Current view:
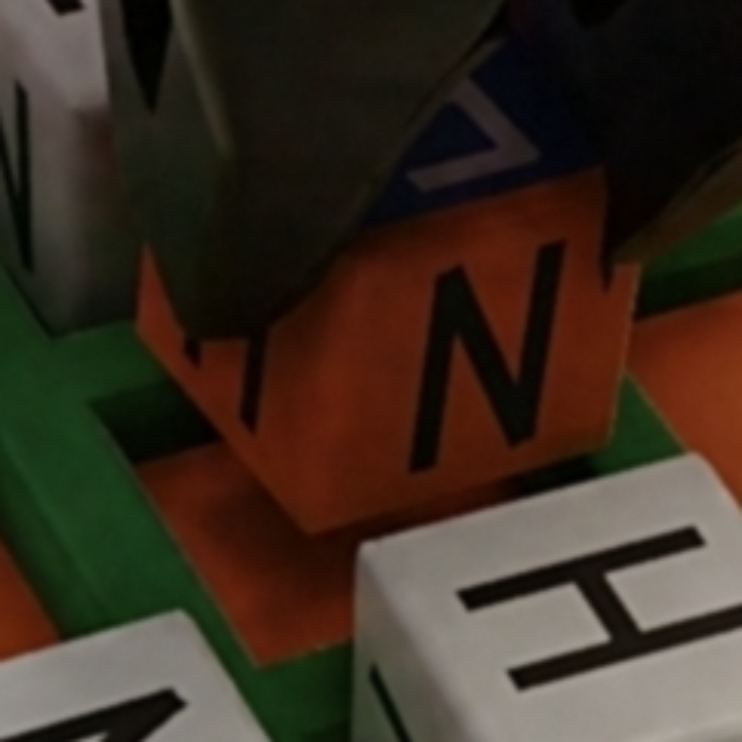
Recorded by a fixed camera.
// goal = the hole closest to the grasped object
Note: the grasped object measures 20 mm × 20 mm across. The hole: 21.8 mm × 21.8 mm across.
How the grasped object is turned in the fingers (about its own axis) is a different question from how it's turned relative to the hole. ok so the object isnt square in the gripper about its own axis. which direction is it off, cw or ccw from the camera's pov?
ccw

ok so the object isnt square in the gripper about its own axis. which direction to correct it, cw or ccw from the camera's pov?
cw

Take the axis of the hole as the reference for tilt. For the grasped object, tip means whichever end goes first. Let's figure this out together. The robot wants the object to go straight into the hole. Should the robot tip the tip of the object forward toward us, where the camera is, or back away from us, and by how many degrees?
Back away from us, 2.4 degrees.

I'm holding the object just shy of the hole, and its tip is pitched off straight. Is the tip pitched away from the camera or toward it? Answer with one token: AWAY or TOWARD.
TOWARD

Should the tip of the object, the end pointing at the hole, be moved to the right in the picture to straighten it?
Yes

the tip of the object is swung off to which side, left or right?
left

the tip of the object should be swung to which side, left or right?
right

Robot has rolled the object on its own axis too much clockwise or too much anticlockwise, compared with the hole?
anticlockwise
